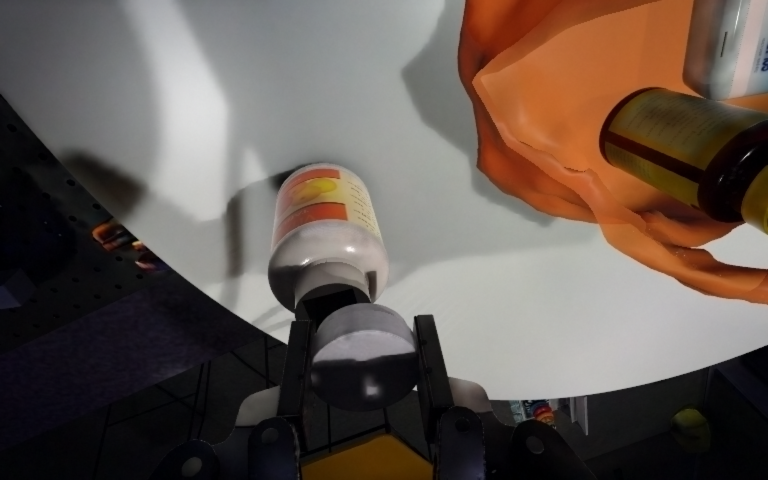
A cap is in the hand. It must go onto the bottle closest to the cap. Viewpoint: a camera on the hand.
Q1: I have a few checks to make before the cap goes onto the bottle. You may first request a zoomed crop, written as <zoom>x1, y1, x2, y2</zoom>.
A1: <zoom>230, 190, 450, 410</zoom>
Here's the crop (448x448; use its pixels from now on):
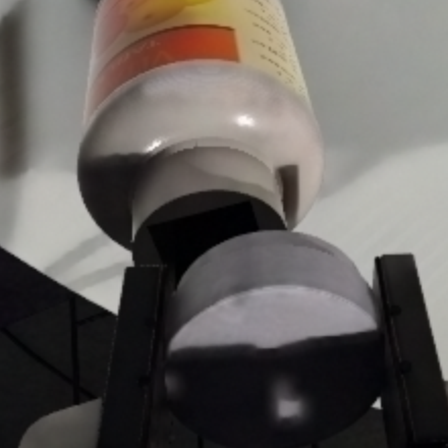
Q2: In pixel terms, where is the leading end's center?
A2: (271, 307)
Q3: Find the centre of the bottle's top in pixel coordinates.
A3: (211, 249)
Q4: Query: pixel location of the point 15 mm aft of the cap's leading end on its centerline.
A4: (275, 369)
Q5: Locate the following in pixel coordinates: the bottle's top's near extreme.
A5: (202, 190)
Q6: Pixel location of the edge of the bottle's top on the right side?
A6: (289, 237)
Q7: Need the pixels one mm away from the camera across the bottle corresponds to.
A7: 3.5
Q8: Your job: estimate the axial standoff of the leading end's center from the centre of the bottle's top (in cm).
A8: 1.7 cm
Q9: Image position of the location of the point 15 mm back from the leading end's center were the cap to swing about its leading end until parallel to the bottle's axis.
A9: (282, 375)
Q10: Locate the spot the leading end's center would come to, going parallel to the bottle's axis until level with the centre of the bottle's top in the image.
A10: (260, 242)
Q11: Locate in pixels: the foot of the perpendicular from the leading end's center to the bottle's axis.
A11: (217, 315)
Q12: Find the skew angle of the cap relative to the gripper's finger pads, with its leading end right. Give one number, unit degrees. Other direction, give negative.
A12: -2
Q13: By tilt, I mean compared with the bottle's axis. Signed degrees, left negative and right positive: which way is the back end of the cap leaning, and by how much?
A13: -4°
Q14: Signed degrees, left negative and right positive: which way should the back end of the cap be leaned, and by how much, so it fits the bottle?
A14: +4°
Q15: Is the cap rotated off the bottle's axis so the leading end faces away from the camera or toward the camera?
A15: away
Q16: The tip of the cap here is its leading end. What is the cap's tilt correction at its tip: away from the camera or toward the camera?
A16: The tip needs 7° toward the camera.
